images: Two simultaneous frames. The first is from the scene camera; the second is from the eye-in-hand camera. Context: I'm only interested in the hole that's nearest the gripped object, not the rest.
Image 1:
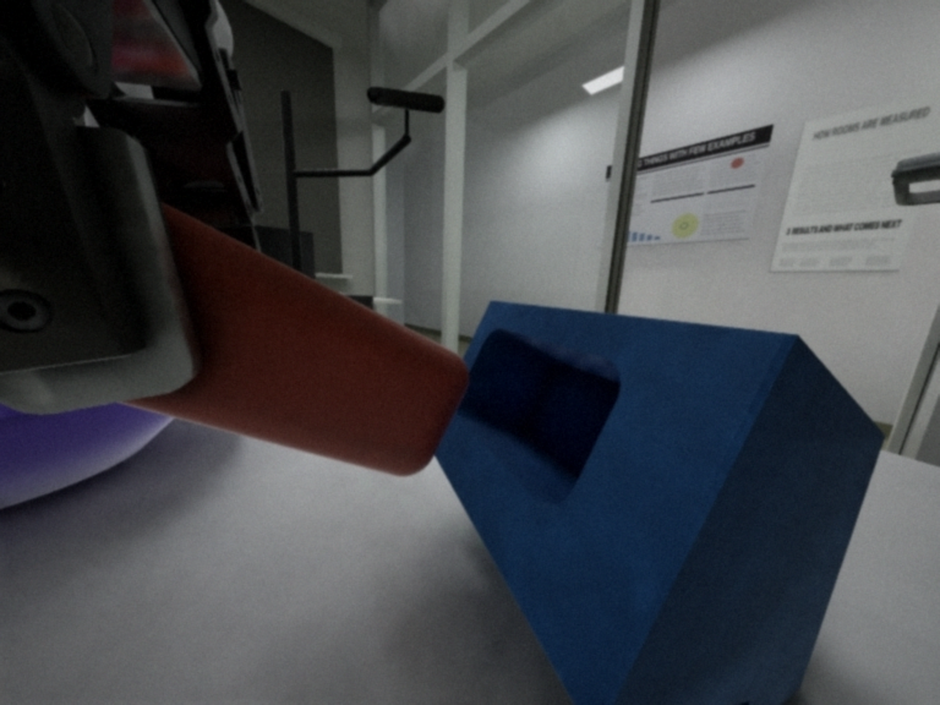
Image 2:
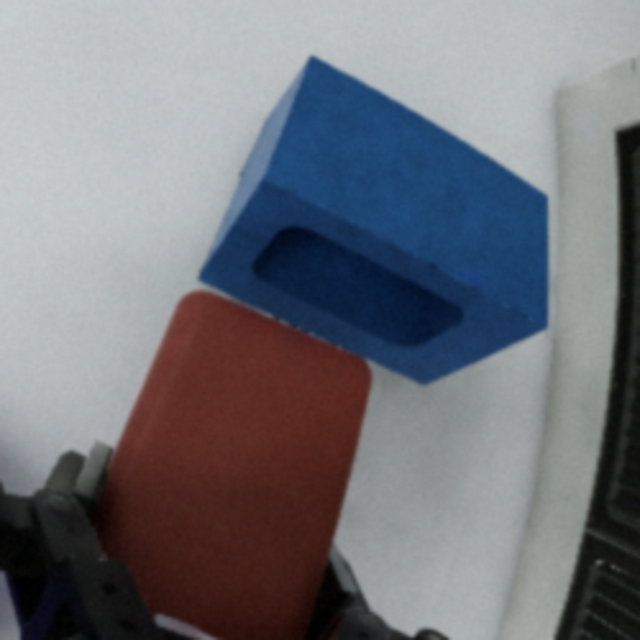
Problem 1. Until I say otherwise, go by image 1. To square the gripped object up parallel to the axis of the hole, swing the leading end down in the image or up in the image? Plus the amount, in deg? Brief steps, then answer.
Leading end at (422, 394)
50 mm back along its center line: (263, 328)
If it were straight, that would be at (260, 335)
The difference has a component of 7.7 px up in the image
At about 3.76 px/mm, that's 7.7 / 3.76 = 2.0 mm
Its tail end leans asin(2.0 / 50) = 2° that way, so its leading end points down in the image
Final answer: Up, 2 degrees
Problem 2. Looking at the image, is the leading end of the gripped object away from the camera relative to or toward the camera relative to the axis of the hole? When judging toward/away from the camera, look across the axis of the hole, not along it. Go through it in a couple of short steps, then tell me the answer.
Image 1: leading end at (422, 394), hole at (513, 394)
Image 2: leading end at (271, 337), hole at (357, 293)
Let g be the gap along the axis, d the offset away from image 1's camera, and s the offset downward in image 1
s ≈ 11.0 mm
In image 1 it looks 28.2 mm out along the axis: 0.81 g + 0.59 d - 0.04 s = 28.2
In image 2 it looks -23.1 mm across the axis (right is positive): -0.97 d - 0.23 s = -23.1
Solving: g = 19.9 mm, d = 21.2 mm
Final answer: Away
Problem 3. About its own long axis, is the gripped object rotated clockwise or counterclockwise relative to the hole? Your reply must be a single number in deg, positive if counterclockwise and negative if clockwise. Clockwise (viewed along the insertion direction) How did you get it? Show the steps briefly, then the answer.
Across its leading end, its midline runs from (404, 431) to (441, 357)
Matched to the hole, that would run from (403, 431) to (442, 358)
So it's rolled about 2° counterclockwise
Final answer: +2
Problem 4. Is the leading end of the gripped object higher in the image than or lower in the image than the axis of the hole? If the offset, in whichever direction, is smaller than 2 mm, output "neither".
Lower
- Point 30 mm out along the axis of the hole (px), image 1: (430, 358)
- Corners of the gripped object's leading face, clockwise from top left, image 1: (419, 345), (478, 378), (428, 476), (389, 404)
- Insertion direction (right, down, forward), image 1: [0.82, 0.38, 0.44]
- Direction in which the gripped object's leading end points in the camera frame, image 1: [0.79, 0.42, 0.44]
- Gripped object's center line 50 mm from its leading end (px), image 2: (222, 485)
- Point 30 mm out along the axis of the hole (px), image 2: (335, 377)
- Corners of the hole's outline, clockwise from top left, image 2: (288, 218), (475, 315), (409, 351), (244, 272)
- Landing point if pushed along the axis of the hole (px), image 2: (288, 286)
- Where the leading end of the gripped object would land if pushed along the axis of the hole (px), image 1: (470, 412)
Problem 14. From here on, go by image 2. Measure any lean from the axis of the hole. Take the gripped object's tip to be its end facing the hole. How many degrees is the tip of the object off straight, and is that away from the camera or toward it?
2°, away from the camera
